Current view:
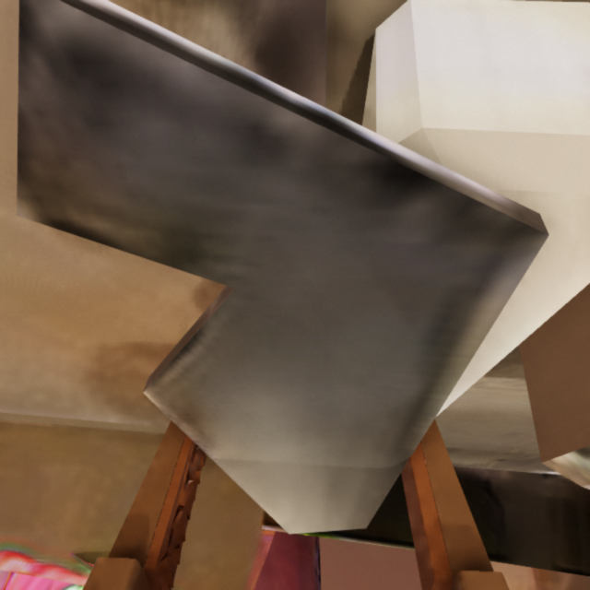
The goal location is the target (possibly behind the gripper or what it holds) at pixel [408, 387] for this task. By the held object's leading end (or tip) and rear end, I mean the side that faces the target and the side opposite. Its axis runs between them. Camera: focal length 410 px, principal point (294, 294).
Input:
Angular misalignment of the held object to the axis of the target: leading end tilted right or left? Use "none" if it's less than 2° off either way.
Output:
none
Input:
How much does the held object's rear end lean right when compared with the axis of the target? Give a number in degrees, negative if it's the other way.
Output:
1
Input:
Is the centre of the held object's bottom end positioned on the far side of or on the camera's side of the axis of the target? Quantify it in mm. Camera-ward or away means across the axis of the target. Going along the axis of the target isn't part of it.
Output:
Far side, 10.2 mm
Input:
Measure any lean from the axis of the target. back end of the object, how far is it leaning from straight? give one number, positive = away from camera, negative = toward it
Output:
-9°
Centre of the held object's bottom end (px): (293, 455)
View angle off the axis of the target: 72°
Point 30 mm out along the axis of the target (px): (414, 528)
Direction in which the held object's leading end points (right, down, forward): [0.09, -0.78, 0.62]
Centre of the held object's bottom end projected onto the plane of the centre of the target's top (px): (298, 392)
